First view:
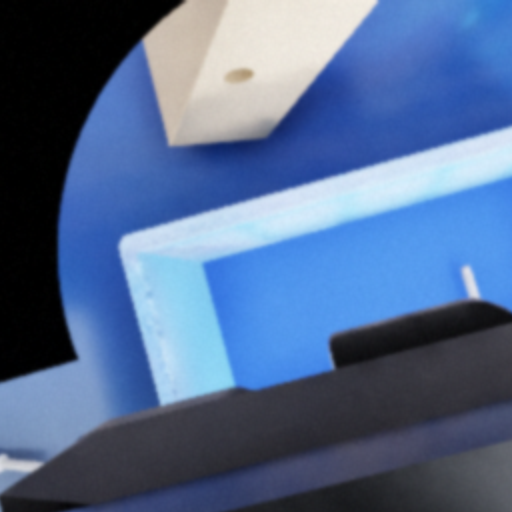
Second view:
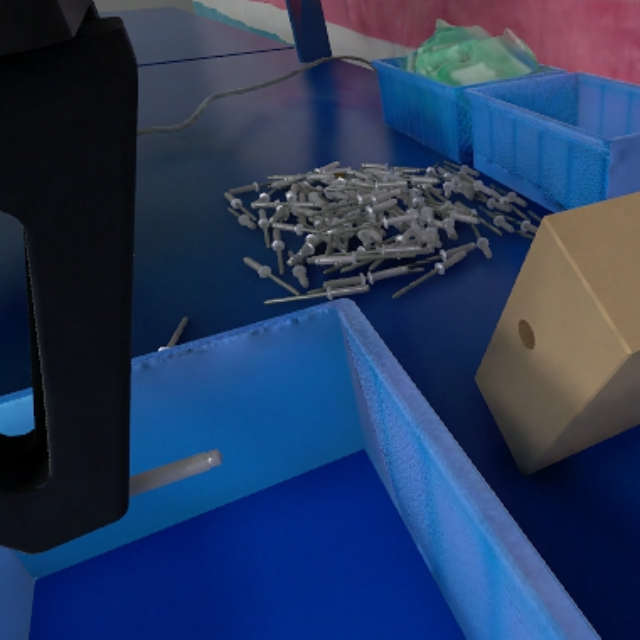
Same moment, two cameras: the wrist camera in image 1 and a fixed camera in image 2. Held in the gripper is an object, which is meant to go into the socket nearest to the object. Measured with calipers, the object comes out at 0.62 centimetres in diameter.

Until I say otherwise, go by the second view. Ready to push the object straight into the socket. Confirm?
Not yet. Move the object 0.27 cm up in the image and 0.64 cm farther from the camera. Then slide it straight in.

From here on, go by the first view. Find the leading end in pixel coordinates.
(333, 341)

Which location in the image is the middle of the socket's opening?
(238, 76)

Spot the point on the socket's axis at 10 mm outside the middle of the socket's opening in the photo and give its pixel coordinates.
(248, 115)

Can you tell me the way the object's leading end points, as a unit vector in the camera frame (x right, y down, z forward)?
[-0.24, -0.97, 0.03]

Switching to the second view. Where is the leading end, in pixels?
(222, 455)

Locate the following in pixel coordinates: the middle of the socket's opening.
(526, 334)

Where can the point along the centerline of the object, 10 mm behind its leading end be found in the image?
(162, 475)

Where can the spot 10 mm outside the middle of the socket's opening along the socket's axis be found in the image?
(489, 347)

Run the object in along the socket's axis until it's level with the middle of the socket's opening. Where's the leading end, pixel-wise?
(541, 341)

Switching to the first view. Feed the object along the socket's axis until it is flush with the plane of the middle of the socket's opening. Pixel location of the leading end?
(263, 65)
